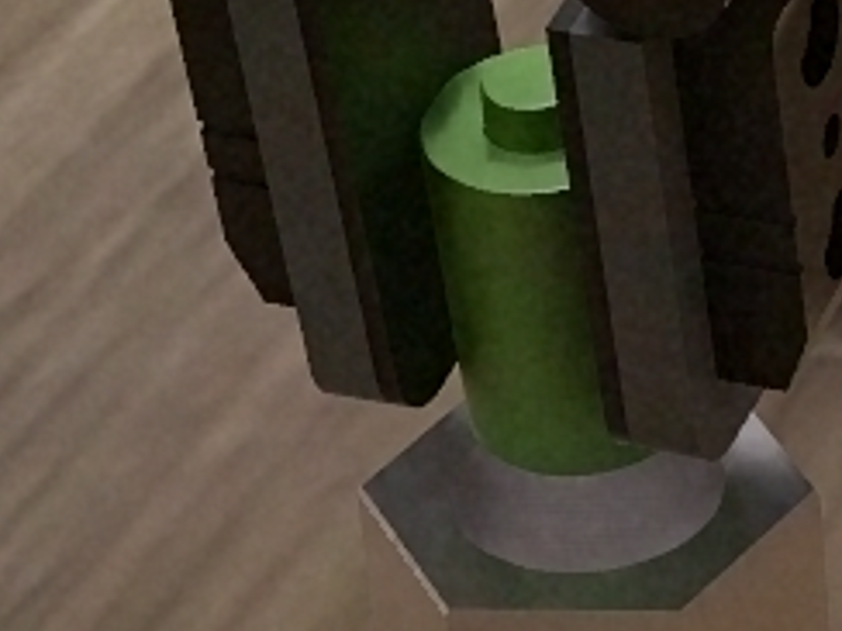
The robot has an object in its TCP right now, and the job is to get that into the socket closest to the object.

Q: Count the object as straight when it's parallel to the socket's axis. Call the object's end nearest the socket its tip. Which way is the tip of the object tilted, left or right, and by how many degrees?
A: Right, 3 degrees

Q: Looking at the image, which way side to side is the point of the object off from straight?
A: Right

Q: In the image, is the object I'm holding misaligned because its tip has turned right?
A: Yes

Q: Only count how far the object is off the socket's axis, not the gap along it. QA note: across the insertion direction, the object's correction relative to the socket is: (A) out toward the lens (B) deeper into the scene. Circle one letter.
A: A

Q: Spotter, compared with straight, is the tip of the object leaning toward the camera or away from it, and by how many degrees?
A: Away from the camera, 3°

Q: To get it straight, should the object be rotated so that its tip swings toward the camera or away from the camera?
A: Toward the camera

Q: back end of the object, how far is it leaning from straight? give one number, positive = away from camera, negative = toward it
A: -3°
